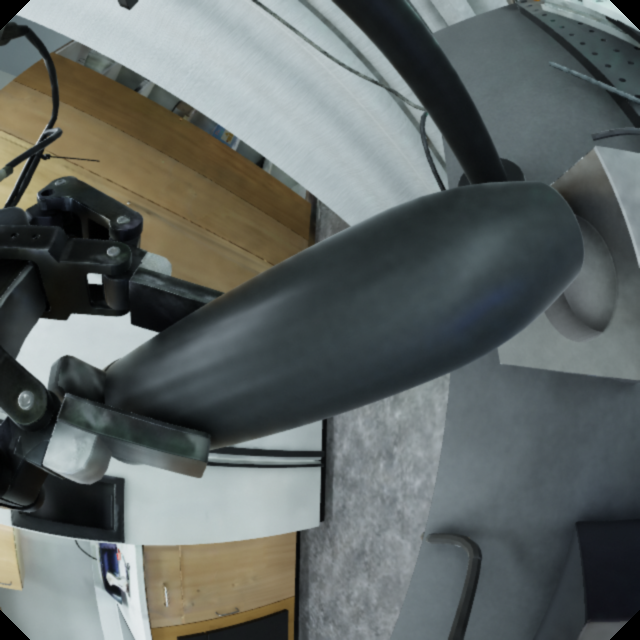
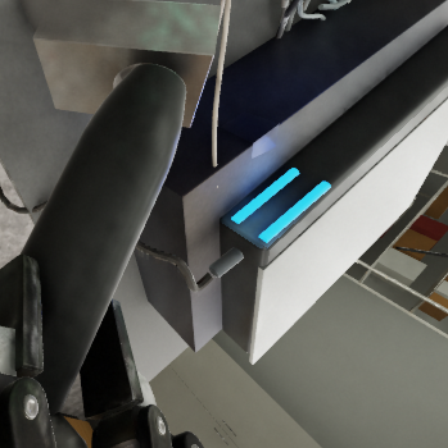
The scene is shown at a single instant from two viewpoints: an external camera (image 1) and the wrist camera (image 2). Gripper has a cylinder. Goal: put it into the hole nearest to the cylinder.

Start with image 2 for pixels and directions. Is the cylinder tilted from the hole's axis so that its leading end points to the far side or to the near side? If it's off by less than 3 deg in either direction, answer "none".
near side
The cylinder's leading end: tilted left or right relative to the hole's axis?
right
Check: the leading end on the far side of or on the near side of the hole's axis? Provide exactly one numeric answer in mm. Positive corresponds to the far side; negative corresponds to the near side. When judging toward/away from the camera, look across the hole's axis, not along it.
-12.3
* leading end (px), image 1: (554, 229)
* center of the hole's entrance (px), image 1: (569, 278)
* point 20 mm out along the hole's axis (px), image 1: (512, 291)
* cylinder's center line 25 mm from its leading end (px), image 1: (471, 267)
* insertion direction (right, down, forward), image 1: [0.97, -0.21, -0.08]
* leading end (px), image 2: (159, 80)
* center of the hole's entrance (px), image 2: (147, 90)
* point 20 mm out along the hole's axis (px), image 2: (140, 124)
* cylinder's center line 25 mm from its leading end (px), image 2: (135, 130)
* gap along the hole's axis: 4.7 mm
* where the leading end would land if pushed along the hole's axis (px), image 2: (160, 72)
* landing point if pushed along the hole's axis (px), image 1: (566, 227)
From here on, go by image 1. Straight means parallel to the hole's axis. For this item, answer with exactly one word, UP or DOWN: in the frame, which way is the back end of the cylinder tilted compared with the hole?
DOWN
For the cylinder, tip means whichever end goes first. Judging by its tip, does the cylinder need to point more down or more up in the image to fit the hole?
down
